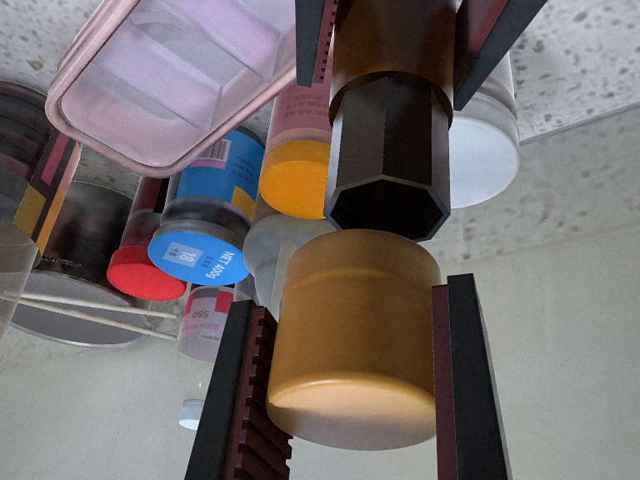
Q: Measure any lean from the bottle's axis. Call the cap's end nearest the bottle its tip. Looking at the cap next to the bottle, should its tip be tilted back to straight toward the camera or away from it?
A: Its tip should be tilted back toward the camera.
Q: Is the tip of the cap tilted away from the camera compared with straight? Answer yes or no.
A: yes
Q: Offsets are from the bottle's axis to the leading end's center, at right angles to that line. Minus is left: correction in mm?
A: 4 mm
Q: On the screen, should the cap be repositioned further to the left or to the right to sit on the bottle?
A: It should be repositioned further to the right.
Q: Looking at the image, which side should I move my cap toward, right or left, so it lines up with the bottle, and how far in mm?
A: Right, 4 mm
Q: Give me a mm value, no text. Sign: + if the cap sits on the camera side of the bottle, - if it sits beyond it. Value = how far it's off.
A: -2
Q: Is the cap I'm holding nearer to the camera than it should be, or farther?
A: It's farther than it should be.
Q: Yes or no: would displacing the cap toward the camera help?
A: Yes
